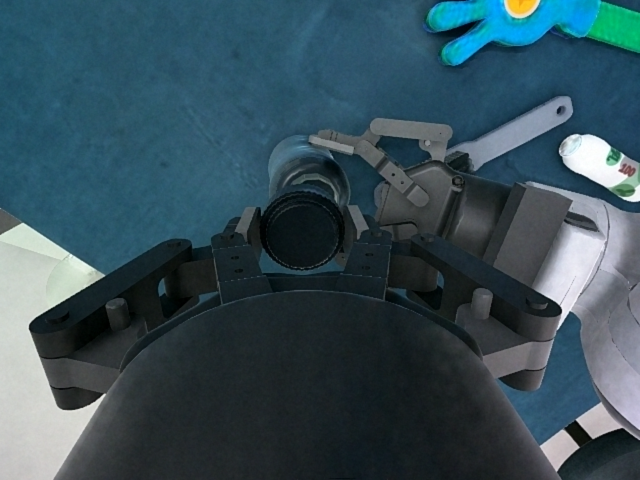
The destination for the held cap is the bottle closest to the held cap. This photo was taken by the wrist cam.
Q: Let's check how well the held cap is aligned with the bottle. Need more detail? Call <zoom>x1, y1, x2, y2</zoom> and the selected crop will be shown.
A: <zoom>200, 120, 370, 290</zoom>
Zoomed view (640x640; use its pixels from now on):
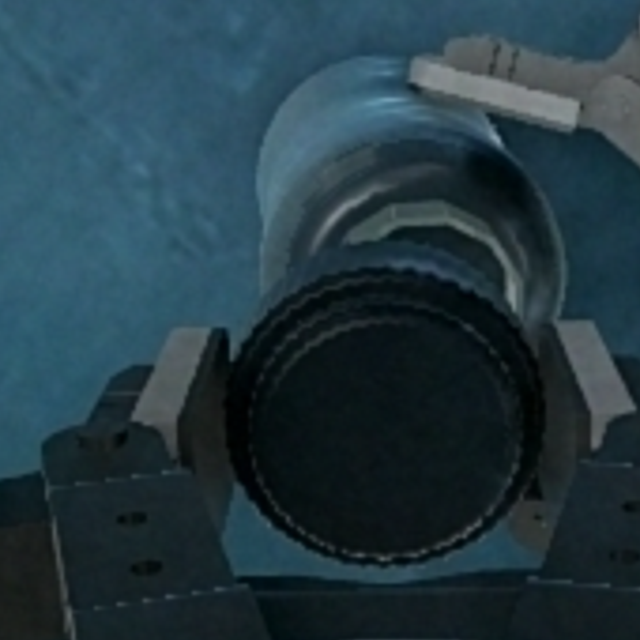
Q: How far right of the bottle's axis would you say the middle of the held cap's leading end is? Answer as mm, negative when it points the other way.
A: -8.8
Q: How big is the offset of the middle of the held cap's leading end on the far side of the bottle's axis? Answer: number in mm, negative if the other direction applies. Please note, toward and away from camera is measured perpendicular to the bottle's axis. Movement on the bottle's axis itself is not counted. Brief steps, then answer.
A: Leading end at [384, 386], bottle at [425, 314]
Gap along the axis ≈ 56.8 mm
Pushed straight on, it lands at [363, 276]
Its miss has a component of 52.5 px towards the camera
Scale that way ≈ 5.5 px/mm
Offset = 52.5 / 5.5 = 9.5 mm
So: -9.5
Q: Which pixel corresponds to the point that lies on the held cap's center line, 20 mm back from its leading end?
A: [384, 441]
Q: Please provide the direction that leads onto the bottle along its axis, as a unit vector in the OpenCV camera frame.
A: [-0.11, -0.38, 0.92]
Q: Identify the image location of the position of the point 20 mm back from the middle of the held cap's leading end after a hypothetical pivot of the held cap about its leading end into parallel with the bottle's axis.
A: [394, 440]
